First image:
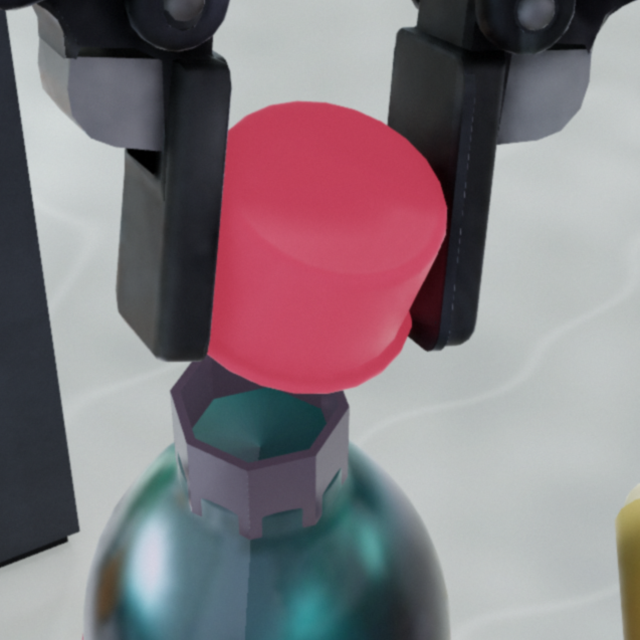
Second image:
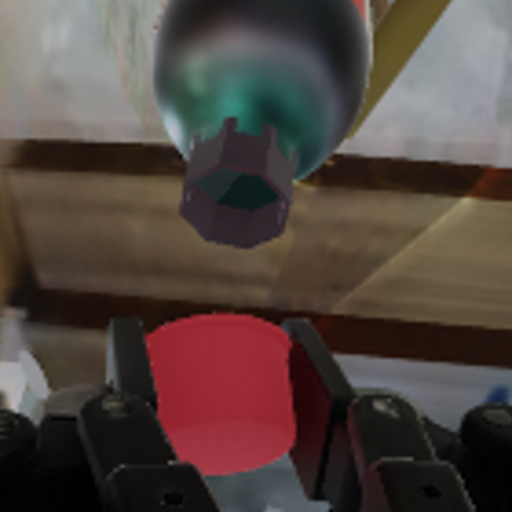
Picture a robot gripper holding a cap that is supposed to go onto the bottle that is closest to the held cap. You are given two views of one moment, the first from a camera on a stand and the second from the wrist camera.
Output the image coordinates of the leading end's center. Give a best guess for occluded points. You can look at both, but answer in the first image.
[287, 291]

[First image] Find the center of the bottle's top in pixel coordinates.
[258, 397]

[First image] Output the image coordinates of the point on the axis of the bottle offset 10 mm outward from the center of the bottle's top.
[257, 353]

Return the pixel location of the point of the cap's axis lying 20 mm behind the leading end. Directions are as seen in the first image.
[330, 191]

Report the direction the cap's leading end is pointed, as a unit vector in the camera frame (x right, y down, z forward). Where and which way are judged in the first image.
[-0.20, 0.60, 0.78]

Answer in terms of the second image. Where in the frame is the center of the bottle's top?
[233, 208]

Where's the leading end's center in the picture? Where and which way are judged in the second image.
[212, 355]

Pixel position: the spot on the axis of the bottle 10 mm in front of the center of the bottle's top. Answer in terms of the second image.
[228, 239]

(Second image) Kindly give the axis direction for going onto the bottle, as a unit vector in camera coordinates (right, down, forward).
[0.27, -0.72, 0.64]

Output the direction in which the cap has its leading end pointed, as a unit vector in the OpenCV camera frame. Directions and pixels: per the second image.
[0.03, -0.82, 0.57]

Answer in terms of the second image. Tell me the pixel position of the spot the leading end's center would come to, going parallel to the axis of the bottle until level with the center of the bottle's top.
[234, 241]

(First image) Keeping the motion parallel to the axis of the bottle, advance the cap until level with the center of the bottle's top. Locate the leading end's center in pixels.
[287, 448]

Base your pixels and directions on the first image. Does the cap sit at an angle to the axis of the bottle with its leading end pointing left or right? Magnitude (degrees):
Left, 15°

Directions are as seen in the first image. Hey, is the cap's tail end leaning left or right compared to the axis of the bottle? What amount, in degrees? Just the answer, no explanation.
Right, 15°

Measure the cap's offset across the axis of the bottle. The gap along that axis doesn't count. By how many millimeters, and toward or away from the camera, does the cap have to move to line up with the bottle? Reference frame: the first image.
9.2 mm away from the camera.

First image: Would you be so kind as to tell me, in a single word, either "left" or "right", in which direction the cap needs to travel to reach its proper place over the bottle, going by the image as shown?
left

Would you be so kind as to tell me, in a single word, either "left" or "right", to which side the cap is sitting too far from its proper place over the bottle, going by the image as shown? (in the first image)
right

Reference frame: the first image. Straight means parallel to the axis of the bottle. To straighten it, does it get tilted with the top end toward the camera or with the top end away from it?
Top away

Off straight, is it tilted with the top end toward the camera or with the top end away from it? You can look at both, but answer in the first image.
Top toward
